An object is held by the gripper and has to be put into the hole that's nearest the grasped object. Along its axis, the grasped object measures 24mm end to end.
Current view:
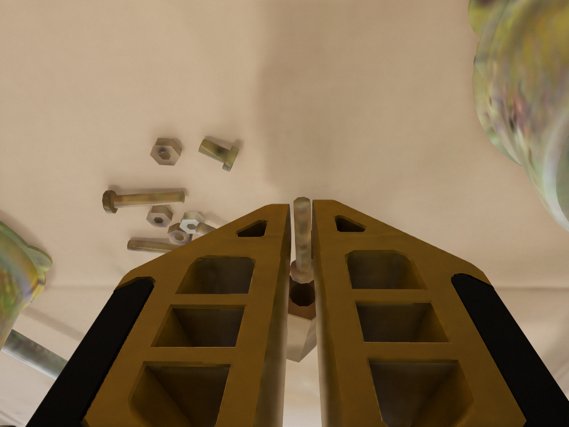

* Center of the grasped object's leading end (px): (303, 273)
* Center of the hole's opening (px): (302, 294)
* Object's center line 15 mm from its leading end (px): (302, 229)
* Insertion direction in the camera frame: [-0.10, 0.66, 0.75]
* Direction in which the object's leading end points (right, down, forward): [0.04, 0.74, 0.67]
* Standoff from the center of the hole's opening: 17.4 mm
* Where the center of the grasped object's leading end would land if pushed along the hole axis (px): (295, 308)
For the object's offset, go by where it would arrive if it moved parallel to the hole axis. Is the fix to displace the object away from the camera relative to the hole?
Yes
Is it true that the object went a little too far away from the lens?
No
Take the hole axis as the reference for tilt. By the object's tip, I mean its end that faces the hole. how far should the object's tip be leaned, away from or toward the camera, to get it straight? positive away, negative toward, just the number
+4°
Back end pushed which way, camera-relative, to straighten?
Toward the camera.
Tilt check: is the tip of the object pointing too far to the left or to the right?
right
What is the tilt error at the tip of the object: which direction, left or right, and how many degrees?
Right, 9°
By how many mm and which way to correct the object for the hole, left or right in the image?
1.1 mm right
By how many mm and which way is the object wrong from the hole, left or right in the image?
1.1 mm left
